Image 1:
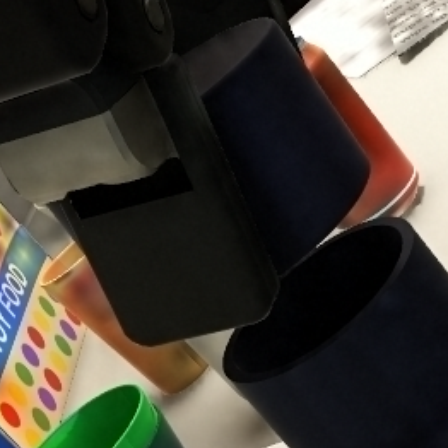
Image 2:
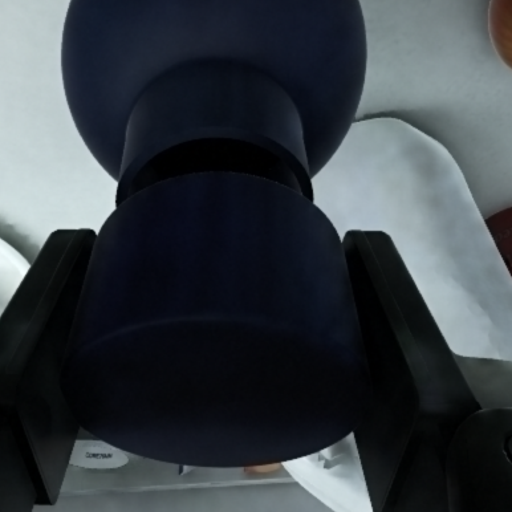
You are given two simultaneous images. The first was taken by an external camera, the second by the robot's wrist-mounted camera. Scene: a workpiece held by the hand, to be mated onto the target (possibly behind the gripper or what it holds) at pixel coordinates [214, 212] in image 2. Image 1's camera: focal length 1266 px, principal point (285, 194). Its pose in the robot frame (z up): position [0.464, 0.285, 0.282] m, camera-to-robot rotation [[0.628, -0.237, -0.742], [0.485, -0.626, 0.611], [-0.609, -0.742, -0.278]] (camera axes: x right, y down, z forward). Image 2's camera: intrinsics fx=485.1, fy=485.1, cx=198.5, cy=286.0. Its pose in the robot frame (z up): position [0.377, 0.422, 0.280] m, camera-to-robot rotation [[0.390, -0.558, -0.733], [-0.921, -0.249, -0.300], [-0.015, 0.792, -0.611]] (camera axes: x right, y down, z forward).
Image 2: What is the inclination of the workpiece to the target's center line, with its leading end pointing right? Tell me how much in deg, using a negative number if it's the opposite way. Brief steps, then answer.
Leading end at (216, 272)
20 mm back along its center line: (214, 372)
If it were straight, that would be at (217, 376)
The difference has a component of 3.5 px left
At about 6.81 px/mm, that's 3.5 / 6.81 = 0.5 mm
Its rear end leans asin(0.5 / 20) = 1° that way, so its leading end points right
=> 1
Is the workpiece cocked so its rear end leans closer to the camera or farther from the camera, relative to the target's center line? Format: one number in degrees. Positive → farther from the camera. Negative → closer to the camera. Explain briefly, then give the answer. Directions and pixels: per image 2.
Leading end at (216, 272)
20 mm back along its center line: (214, 372)
If it were straight, that would be at (217, 376)
The difference has a component of 4.1 px closer to the camera
At about 3.18 px/mm, that's 4.1 / 3.18 = 1.3 mm
Its rear end leans asin(1.3 / 20) = 4° that way, so its leading end points farther from the camera
=> -4
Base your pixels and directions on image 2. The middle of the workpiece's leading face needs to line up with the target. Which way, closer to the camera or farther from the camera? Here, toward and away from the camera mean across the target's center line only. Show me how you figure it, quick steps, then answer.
Image 2: leading end at (216, 272), target at (214, 212)
Image 1: leading end at (253, 240), target at (315, 296)
Let g be the gap along the axis, d the offset away from image 2's camera, and s the offset to the right in image 2
s ≈ 0.4 mm
In image 2 it looks 10.2 mm out along the axis: 0.69 g + 0.72 d = 10.2
In image 1 it looks -1.7 mm across the axis (right is positive): -0.88 d - 0.47 s = -1.7
Solving: g = 13.0 mm, d = 1.7 mm
=> Closer
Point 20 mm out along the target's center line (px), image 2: (214, 299)
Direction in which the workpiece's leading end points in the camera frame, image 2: [0.04, -0.75, 0.66]
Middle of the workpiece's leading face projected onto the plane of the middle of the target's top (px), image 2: (216, 219)
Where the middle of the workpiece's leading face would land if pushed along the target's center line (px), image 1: (305, 302)
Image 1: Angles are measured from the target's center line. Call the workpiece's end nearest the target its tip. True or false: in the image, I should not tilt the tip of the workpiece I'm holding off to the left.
True
